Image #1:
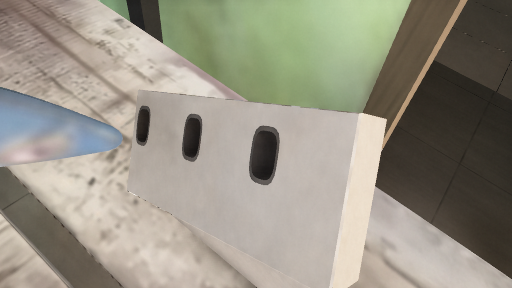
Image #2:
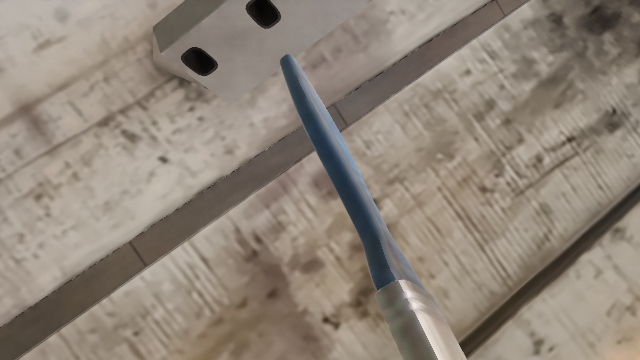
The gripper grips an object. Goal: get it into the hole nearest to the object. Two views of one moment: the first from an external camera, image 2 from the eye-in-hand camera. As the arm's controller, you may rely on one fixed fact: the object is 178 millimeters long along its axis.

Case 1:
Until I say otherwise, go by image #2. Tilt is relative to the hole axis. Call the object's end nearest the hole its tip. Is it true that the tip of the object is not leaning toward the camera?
Yes
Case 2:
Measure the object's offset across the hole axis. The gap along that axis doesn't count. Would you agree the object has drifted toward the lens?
No
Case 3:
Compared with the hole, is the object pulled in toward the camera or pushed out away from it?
Pushed out
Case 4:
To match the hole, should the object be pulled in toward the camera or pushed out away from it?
Pulled in
